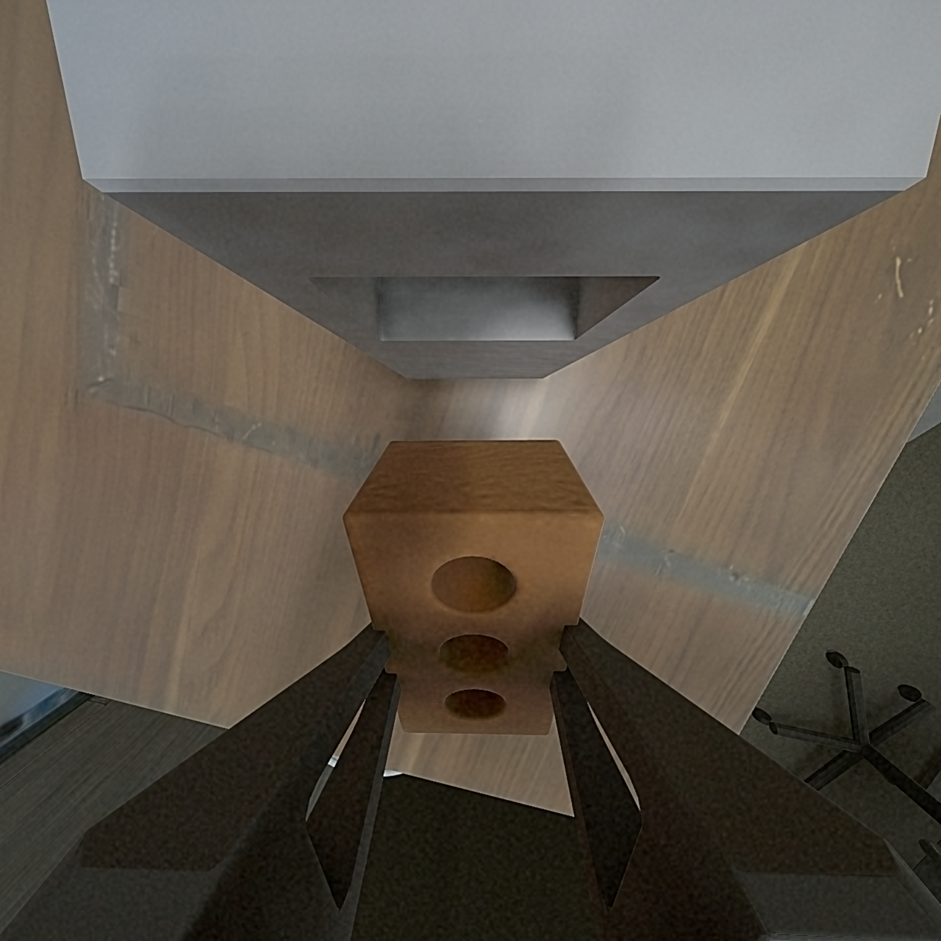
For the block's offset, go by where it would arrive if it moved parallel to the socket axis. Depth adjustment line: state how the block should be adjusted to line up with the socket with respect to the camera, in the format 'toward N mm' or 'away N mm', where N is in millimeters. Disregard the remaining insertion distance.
toward 5.6 mm
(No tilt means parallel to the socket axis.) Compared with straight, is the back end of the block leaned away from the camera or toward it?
Away from the camera
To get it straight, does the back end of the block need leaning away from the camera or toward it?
Toward the camera
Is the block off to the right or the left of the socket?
It's off to the left.
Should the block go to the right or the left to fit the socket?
It should go to the right.
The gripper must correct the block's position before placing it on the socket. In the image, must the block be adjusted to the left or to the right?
To the right
